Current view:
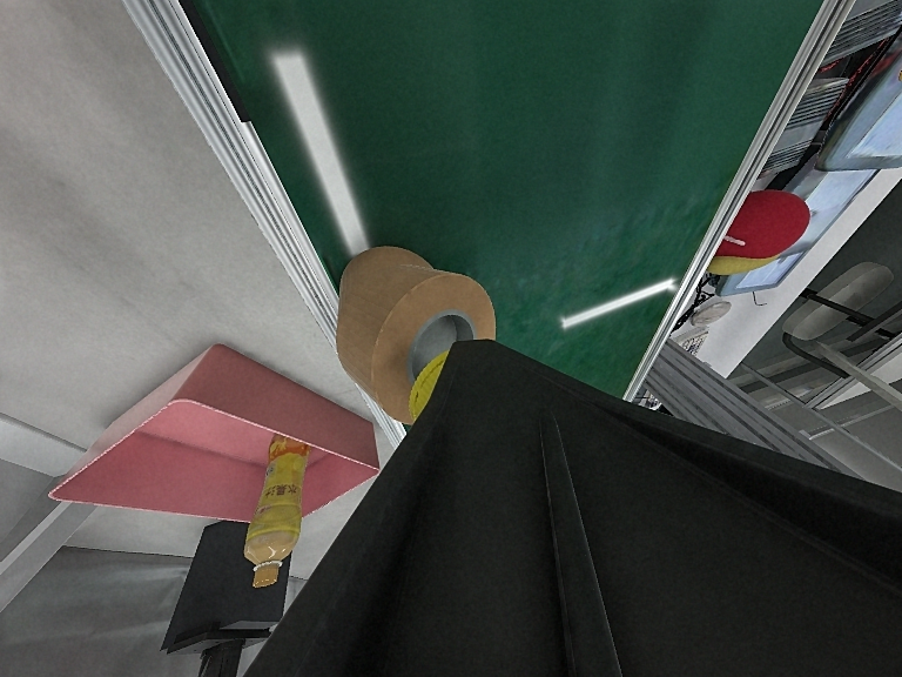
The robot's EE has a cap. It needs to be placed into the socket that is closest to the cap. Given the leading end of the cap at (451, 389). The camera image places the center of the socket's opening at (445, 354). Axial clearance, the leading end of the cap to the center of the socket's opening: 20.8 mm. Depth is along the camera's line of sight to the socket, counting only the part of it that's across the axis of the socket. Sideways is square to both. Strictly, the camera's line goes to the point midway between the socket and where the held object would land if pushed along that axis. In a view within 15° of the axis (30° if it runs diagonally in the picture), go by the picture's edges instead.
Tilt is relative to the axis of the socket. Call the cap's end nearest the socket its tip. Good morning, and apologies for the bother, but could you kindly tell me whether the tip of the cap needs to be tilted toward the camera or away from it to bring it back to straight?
Toward

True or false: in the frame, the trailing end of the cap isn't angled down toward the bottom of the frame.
False

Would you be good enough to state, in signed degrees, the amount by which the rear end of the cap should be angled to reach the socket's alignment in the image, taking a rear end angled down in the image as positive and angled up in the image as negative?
-7.0°

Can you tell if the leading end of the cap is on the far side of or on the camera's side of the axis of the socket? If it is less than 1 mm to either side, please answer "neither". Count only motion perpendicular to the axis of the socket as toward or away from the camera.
camera's side

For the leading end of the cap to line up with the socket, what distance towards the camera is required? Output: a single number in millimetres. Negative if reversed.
-11.0

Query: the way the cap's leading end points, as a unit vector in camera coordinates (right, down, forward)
[-0.56, -0.37, 0.74]

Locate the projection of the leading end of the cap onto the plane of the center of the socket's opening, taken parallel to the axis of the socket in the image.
(415, 366)
